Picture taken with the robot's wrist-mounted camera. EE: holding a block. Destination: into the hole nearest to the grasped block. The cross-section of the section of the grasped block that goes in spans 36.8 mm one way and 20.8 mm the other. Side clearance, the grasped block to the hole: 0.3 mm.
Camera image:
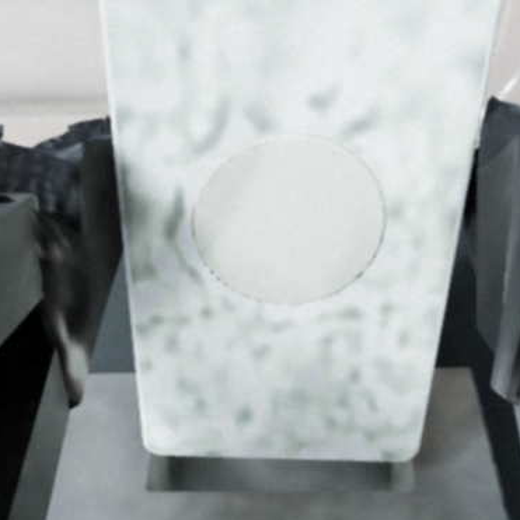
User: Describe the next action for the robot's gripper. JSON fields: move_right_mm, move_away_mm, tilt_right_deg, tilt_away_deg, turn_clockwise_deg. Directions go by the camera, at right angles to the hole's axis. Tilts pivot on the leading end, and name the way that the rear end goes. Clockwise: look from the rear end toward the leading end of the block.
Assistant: {"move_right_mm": -0.3, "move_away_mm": -0.2, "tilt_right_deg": -1, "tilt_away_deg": 1, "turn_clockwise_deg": -2}
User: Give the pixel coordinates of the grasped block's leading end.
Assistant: [280, 408]
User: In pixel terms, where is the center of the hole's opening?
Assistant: [278, 438]
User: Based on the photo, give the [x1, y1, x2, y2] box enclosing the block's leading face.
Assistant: [145, 359, 415, 465]
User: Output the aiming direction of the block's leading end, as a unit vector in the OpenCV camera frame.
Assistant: [0.07, 0.70, 0.71]
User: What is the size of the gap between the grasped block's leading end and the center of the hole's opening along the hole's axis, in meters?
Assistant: 0.006 m
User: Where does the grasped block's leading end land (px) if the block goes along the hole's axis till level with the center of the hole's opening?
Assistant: [280, 437]
